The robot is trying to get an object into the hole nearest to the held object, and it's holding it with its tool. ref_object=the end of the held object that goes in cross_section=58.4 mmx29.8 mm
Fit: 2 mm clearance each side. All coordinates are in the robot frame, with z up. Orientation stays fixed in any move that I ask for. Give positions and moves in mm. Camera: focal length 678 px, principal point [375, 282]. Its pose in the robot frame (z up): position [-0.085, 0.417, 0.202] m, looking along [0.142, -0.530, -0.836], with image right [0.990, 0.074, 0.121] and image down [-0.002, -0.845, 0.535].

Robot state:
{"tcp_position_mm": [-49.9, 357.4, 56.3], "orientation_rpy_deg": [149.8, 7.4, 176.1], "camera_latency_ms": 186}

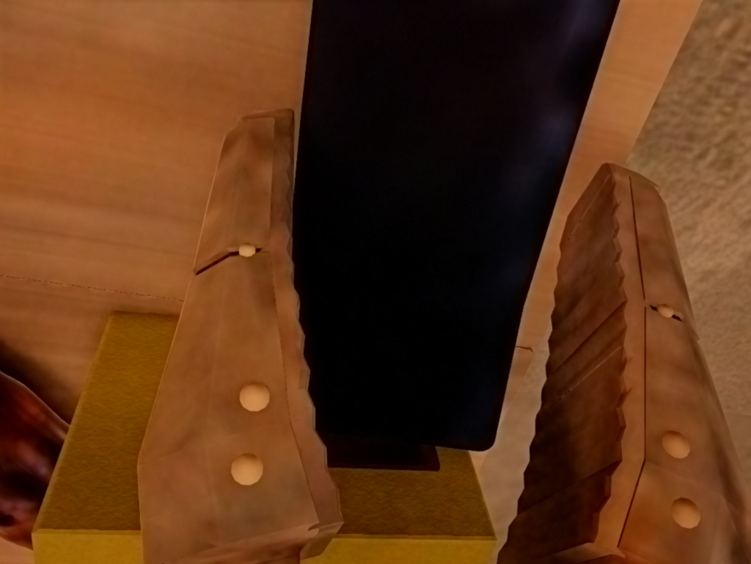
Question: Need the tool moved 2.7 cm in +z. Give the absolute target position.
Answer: [-49.9, 357.4, 83.3]

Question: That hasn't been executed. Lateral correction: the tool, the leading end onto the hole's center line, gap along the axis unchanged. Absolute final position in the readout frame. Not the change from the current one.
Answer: [-66.9, 359.3, 49.3]
